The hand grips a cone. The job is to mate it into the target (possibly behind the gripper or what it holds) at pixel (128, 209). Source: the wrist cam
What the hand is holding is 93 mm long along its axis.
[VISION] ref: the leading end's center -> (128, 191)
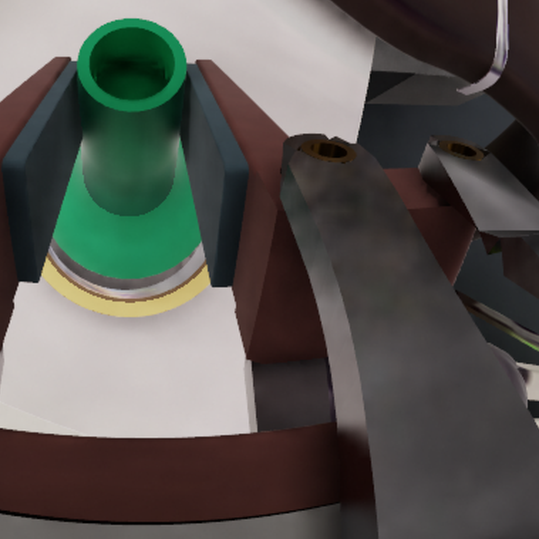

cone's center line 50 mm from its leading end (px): (130, 145)
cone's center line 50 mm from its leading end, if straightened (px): (130, 175)
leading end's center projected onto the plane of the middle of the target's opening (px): (128, 194)
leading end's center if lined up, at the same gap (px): (129, 207)

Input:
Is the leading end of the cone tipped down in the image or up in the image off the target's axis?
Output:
down

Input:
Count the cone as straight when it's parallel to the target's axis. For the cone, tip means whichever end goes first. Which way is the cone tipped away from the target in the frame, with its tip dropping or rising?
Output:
dropping

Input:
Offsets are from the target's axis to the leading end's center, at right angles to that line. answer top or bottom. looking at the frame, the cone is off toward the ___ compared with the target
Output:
top

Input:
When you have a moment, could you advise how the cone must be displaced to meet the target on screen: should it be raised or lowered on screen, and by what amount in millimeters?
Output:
Lowered, 6.5 mm
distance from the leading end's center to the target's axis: 6.5 mm
